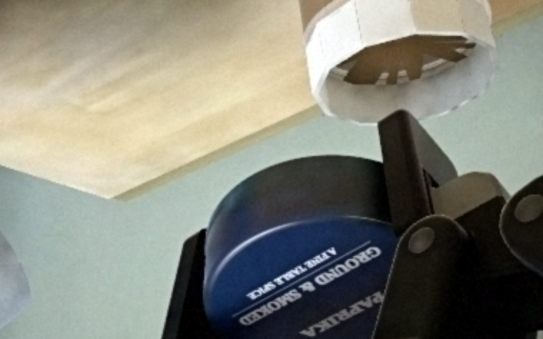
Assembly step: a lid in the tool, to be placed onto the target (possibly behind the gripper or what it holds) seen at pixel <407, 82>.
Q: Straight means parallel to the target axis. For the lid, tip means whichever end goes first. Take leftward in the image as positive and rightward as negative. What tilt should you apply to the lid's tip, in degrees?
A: 2°
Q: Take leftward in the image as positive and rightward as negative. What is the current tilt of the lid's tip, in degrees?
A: -2°
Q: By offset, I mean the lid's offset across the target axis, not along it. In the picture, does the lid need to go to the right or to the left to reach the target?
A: It needs to go to the right.
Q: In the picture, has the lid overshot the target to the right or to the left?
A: It has overshot to the left.
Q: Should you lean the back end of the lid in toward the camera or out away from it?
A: away
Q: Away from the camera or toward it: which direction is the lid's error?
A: Toward the camera.
